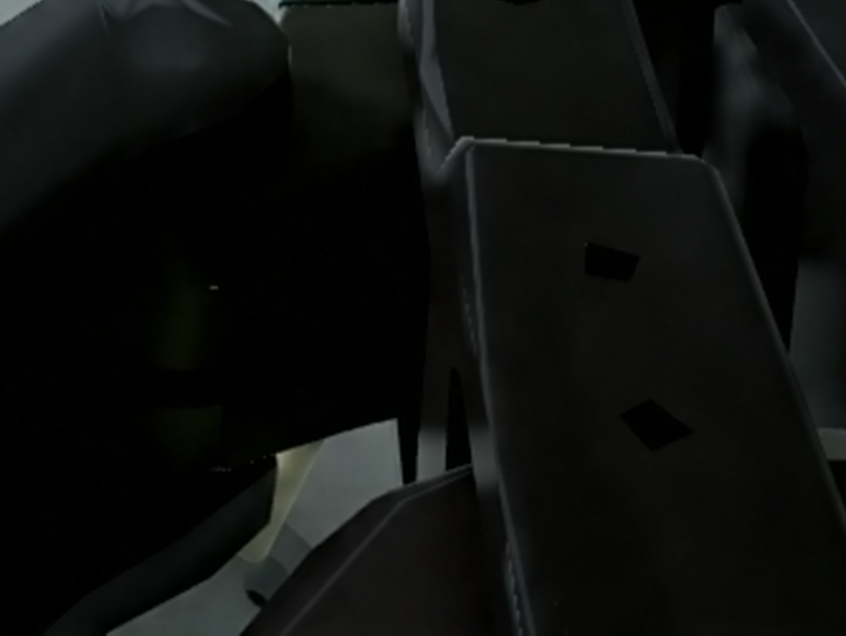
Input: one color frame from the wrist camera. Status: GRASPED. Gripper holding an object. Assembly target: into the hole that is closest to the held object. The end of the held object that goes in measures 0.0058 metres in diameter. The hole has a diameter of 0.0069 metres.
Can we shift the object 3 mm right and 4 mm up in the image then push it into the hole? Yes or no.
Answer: No. That move goes the wrong way. Shift the object 3 mm right and 4 mm down in the image. Then guide it straight in.
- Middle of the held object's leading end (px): [251, 542]
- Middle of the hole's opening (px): [266, 582]
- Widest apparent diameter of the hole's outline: 53 px
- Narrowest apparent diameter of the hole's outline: 46 px
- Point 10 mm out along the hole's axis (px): [273, 569]
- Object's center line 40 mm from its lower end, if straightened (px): [279, 480]
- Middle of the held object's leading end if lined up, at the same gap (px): [270, 574]
